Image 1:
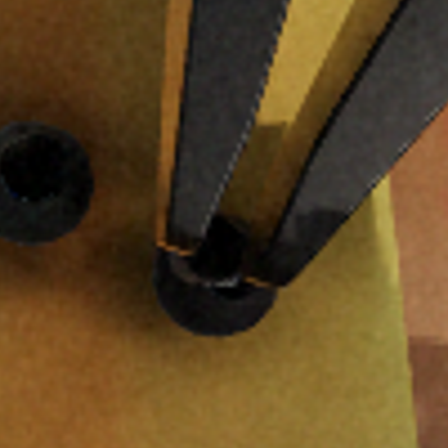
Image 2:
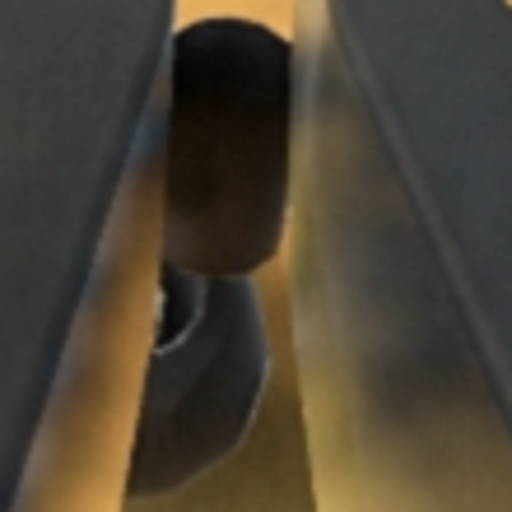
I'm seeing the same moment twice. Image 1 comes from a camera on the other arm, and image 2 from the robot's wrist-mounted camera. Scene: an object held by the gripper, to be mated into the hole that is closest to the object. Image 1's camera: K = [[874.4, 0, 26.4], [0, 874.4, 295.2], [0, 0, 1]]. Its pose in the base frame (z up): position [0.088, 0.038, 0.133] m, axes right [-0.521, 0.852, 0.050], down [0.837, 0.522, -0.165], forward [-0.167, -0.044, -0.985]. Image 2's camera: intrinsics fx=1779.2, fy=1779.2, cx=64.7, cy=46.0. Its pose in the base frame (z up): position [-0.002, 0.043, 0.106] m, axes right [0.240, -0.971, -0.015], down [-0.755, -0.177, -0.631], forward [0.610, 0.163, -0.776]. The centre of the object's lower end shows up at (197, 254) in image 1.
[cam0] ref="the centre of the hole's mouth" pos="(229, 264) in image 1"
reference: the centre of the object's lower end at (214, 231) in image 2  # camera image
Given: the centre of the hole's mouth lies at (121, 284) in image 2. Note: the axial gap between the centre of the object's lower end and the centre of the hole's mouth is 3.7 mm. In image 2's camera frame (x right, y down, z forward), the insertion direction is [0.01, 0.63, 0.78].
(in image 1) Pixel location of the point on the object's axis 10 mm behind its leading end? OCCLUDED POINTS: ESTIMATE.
(211, 250)
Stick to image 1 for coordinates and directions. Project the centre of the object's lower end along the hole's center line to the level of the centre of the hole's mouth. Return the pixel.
(190, 260)
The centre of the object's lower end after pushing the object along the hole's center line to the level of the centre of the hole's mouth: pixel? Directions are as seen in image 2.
(211, 267)
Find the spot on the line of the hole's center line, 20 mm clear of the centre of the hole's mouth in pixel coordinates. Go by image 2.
(125, 65)
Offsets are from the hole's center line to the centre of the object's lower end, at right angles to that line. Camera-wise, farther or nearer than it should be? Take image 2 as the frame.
Farther
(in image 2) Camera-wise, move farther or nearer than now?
Nearer
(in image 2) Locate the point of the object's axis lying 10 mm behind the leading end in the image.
(226, 98)
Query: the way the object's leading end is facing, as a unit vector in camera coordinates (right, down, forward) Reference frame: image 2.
[-0.01, 0.76, 0.65]
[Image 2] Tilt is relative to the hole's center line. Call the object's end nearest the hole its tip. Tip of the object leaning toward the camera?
Yes
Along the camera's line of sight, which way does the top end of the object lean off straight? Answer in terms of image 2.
Away from the camera
